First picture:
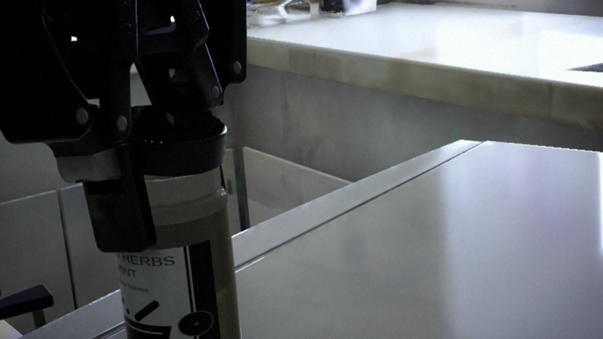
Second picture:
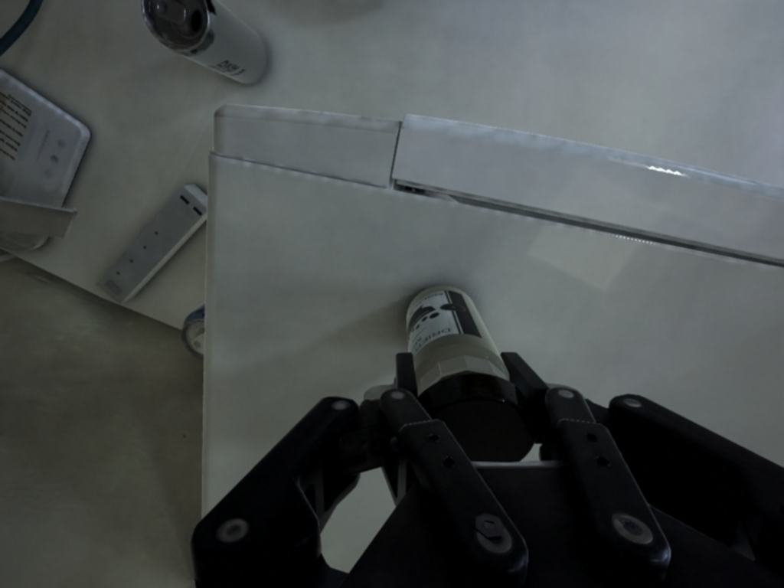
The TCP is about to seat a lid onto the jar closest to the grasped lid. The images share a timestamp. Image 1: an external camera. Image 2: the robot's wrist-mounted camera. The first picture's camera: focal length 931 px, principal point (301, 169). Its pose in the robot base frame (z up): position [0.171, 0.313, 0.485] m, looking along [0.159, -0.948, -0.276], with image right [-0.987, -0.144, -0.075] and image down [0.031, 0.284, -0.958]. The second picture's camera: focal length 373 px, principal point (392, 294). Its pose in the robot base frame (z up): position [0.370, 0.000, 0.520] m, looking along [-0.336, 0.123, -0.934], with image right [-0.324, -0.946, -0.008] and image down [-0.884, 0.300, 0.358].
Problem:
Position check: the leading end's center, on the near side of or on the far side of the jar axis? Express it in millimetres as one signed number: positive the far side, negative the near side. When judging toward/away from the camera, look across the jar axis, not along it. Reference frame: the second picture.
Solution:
0
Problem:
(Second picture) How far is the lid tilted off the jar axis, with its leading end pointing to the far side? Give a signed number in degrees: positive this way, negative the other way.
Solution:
-10
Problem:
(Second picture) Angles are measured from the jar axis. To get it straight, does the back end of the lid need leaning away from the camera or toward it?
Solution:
Toward the camera
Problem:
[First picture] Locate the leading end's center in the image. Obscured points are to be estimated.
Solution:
(162, 154)
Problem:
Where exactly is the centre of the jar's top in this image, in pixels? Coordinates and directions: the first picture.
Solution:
(164, 165)
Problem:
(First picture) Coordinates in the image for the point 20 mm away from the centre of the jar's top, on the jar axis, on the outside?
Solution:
(158, 111)
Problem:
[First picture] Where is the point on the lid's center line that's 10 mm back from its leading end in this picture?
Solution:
(163, 127)
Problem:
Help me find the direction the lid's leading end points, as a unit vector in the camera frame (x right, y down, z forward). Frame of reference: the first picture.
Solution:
[-0.10, 0.94, 0.34]
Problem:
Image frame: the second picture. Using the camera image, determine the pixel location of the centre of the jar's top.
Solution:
(466, 409)
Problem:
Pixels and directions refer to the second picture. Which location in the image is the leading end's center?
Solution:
(467, 415)
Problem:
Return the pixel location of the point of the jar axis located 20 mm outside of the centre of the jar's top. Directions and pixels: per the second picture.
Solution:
(476, 447)
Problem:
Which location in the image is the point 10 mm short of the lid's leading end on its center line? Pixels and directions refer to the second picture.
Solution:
(472, 438)
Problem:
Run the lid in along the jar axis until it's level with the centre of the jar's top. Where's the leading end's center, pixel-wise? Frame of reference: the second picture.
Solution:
(465, 408)
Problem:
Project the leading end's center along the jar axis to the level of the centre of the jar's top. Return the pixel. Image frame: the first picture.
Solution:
(163, 165)
